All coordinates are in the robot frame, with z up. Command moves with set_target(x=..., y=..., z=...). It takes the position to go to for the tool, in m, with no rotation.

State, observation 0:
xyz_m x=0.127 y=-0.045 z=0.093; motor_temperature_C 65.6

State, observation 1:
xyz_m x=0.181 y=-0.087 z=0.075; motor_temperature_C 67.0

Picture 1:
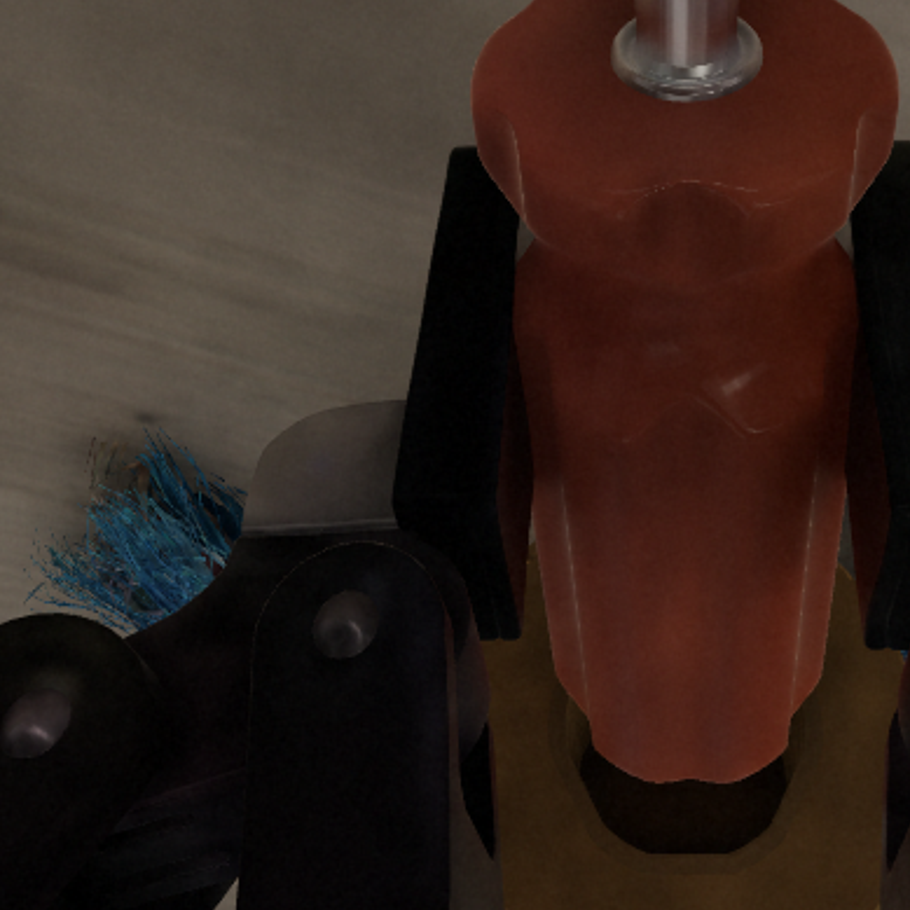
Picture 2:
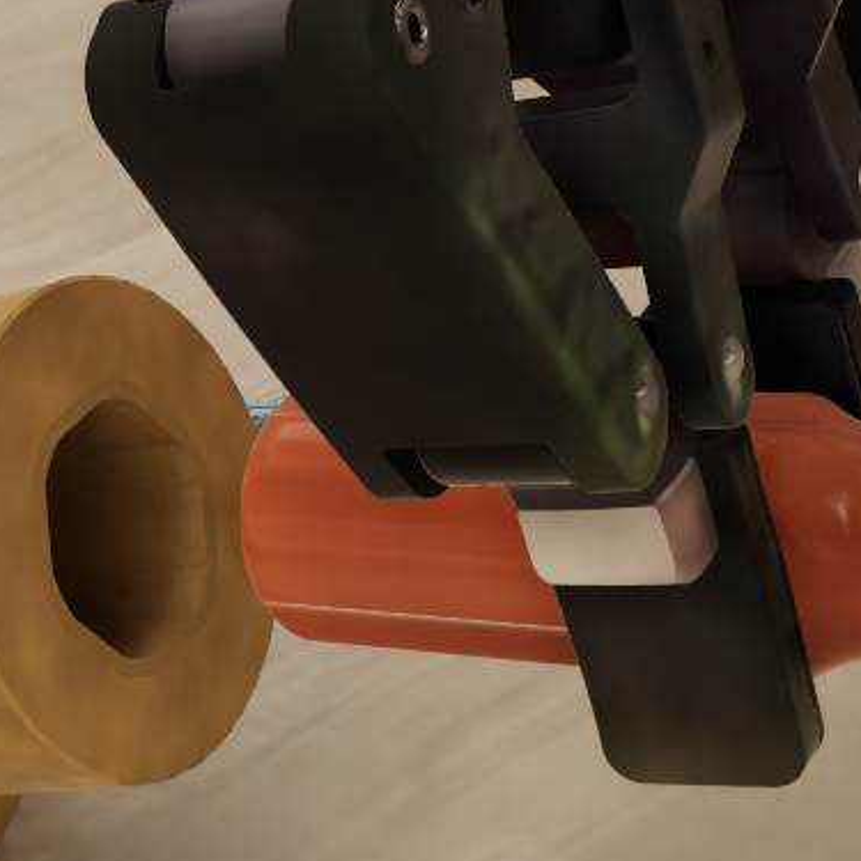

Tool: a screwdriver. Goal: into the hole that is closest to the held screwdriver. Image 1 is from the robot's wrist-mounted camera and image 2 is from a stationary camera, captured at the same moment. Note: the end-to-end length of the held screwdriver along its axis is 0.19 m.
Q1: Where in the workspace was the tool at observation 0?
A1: x=0.127 y=-0.045 z=0.093
